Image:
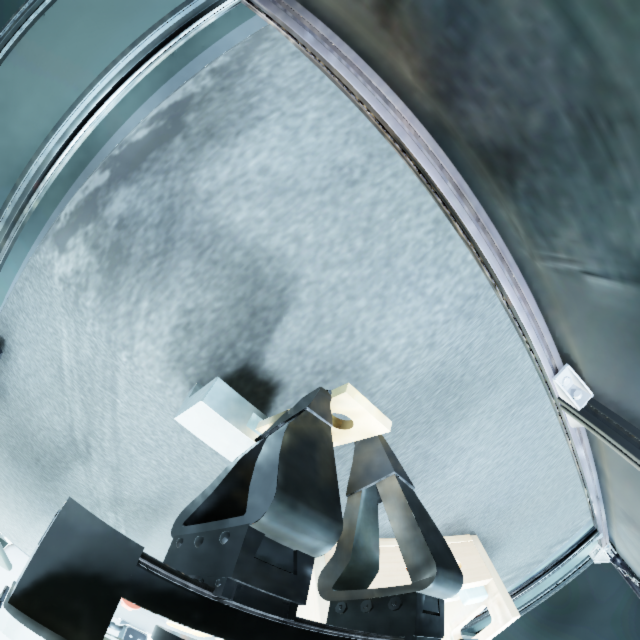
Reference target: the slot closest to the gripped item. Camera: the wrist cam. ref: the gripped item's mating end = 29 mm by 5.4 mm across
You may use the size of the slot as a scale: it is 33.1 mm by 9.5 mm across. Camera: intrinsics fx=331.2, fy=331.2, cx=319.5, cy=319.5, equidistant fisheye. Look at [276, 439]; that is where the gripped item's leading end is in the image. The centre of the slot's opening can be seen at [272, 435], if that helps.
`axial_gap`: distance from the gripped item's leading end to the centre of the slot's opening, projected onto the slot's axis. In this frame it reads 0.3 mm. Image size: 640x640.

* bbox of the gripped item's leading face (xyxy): [255, 421, 296, 456]
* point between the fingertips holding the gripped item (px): [347, 413]
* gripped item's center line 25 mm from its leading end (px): [303, 431]
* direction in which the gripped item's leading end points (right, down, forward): [-0.65, 0.43, 0.63]
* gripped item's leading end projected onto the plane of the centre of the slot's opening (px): [275, 439]
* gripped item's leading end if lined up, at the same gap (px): [272, 435]
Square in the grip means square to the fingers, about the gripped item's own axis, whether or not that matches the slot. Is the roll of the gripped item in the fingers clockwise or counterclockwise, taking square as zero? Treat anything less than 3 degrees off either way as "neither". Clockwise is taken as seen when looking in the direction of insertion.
neither
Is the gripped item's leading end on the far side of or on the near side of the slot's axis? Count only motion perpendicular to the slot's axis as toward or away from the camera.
far side
